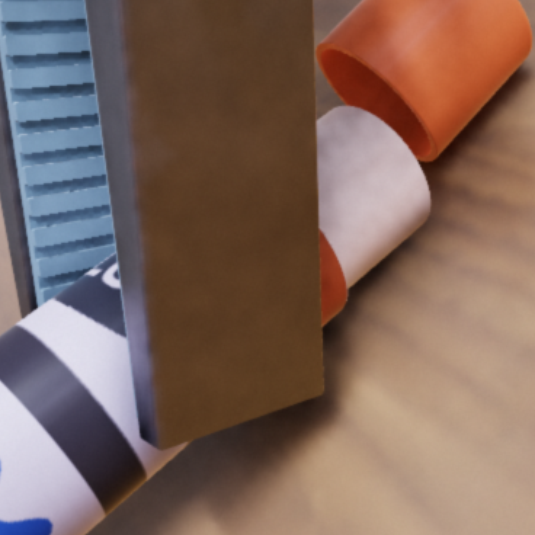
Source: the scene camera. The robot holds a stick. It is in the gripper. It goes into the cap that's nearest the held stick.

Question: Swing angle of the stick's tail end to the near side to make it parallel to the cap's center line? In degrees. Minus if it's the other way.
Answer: -16

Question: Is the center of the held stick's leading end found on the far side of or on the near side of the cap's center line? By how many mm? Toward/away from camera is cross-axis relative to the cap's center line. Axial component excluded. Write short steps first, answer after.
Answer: Leading end at [375, 168], cap at [375, 104]
Gap along the axis ≈ 8.3 mm
Pushed straight in, it lands at [410, 131]
Its miss has a component of 5.0 px to the near side
Scale that way ≈ 1.85 px/mm
Offset = 5.0 / 1.85 = 2.7 mm
Answer: Near side, 2.7 mm
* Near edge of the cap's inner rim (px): [389, 86]
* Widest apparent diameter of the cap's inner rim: 147 px
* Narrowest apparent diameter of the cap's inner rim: 43 px
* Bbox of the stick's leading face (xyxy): [323, 105, 431, 228]
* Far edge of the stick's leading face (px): [349, 191]
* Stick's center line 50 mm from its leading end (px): [121, 371]
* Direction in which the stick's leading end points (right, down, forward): [0.67, -0.58, 0.45]
